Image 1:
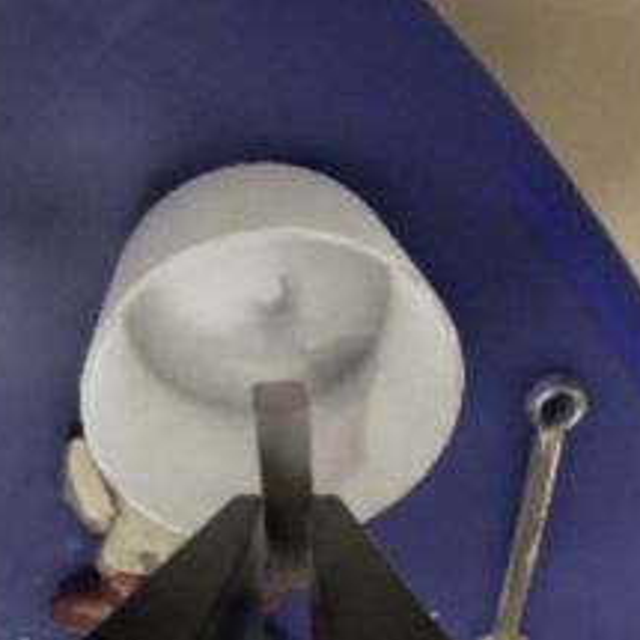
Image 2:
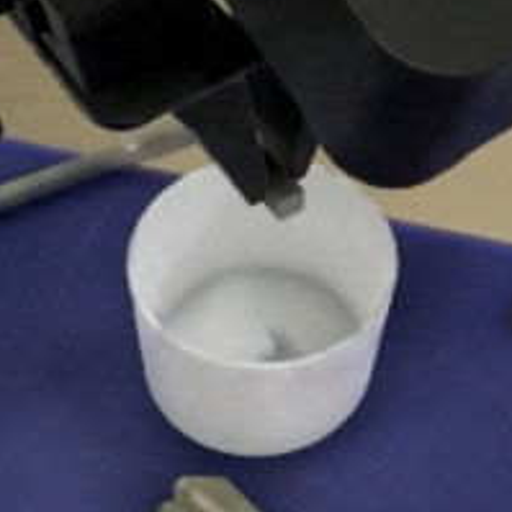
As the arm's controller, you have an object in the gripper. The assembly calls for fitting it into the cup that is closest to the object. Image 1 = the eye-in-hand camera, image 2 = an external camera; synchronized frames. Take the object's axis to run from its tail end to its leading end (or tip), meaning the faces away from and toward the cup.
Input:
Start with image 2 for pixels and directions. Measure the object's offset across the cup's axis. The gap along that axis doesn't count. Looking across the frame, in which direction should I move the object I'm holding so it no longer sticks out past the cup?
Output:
To the right.
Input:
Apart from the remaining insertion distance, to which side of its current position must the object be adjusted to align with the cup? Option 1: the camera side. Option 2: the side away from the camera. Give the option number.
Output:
1
